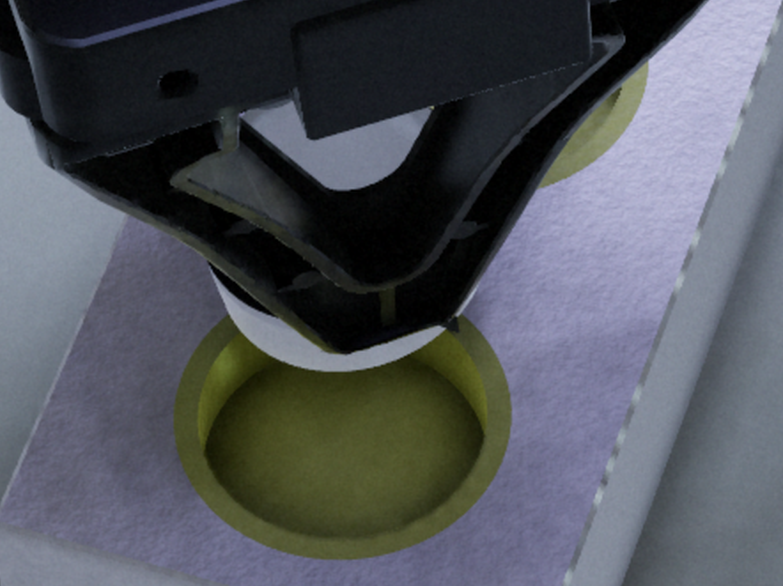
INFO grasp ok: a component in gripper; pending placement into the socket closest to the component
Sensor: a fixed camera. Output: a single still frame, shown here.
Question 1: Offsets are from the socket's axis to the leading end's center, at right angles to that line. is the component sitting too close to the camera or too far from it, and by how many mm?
too far from the camera, 14.9 mm
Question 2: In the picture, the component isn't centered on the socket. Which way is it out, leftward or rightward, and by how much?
Rightward, 2.1 mm
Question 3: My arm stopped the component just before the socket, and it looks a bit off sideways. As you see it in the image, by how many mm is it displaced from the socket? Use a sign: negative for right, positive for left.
-2.1 mm
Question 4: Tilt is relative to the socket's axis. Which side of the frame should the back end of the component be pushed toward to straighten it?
Right
